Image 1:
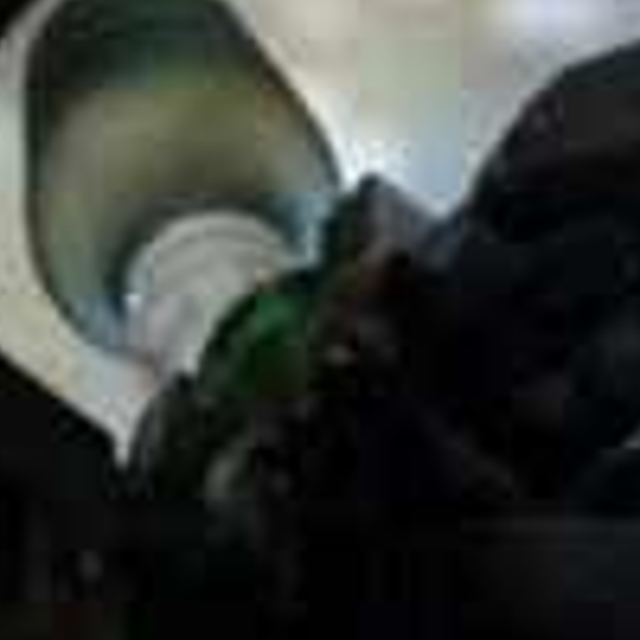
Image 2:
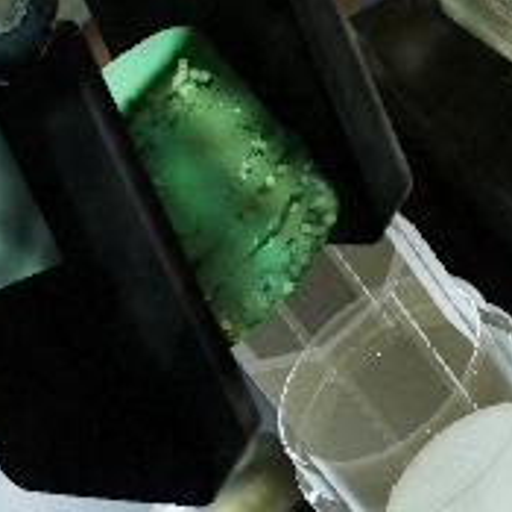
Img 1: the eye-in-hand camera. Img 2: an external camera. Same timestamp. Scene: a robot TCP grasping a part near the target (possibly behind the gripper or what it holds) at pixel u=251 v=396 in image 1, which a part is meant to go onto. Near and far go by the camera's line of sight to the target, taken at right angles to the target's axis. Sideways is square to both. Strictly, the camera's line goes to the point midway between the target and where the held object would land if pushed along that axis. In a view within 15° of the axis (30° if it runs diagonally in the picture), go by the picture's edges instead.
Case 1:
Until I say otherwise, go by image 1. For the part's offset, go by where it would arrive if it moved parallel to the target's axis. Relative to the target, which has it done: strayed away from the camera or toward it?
toward
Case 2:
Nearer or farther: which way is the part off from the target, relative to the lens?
Nearer
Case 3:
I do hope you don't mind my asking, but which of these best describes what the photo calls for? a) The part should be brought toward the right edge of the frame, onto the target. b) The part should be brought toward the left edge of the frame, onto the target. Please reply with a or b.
b
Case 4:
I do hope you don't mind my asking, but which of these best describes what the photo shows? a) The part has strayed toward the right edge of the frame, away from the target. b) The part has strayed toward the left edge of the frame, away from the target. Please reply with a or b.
a
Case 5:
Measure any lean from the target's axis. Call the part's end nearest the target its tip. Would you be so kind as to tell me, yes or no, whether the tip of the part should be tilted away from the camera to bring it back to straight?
Yes
